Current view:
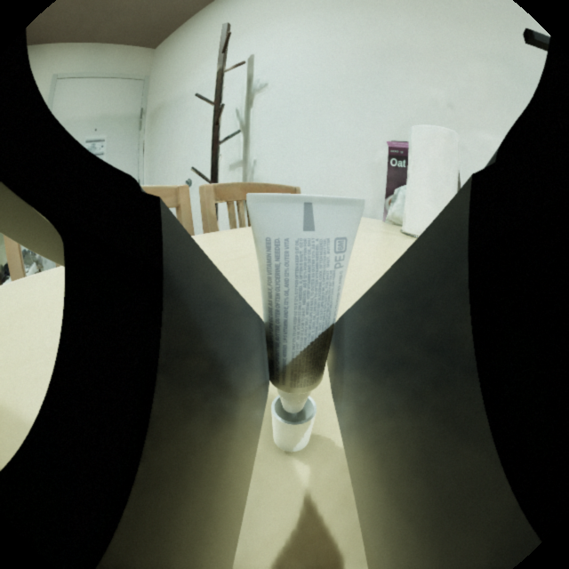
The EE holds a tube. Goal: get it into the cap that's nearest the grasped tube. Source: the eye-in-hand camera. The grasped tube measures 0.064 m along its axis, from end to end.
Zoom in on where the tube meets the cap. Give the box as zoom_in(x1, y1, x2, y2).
zoom_in(220, 310, 370, 460)
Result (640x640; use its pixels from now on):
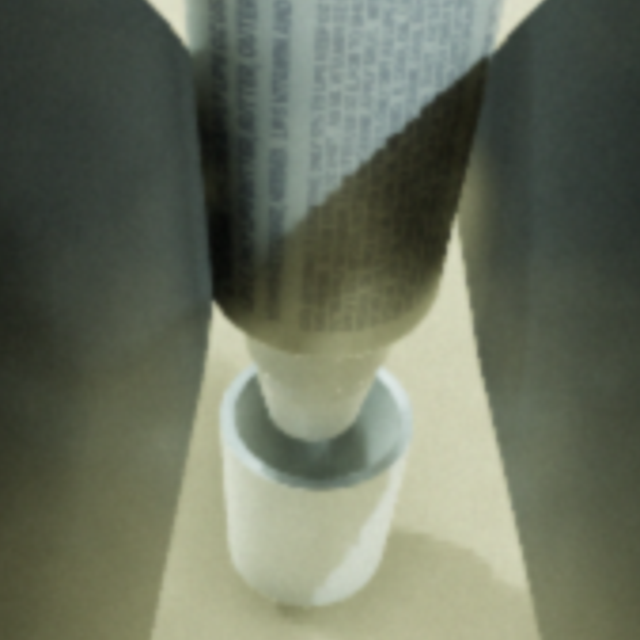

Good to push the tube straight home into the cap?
No. Swing the tube's back end 4.3° away from the camera, pivoting on its leading end. Then slide it straight in.
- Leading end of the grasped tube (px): (312, 409)
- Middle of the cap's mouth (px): (317, 415)
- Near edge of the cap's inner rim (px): (311, 479)
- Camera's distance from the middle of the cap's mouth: 8.6 cm
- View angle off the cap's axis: 40.6°
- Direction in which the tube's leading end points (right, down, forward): [-0.03, 0.90, 0.44]
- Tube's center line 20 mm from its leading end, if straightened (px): (330, 211)
